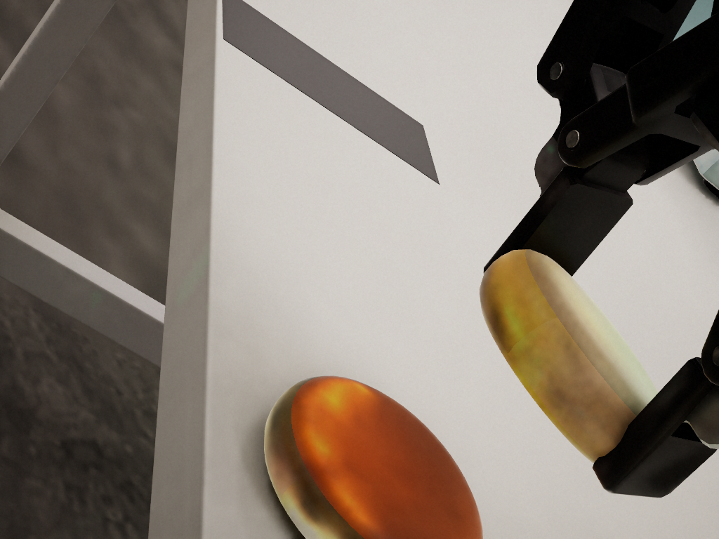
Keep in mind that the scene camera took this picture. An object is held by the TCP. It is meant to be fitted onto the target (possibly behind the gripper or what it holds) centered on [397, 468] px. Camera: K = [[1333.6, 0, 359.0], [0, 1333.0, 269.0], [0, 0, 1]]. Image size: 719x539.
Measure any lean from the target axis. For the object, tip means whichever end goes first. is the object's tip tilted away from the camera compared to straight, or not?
no

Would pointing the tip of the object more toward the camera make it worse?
Yes

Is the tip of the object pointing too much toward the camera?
Yes

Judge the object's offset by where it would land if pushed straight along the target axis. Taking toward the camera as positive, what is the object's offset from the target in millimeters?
-14.0 mm

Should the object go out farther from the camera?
No

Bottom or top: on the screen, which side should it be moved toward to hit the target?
top

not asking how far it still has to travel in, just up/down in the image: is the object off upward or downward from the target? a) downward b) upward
a

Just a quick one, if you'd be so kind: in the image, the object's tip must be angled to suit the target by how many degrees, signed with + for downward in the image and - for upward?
+7°
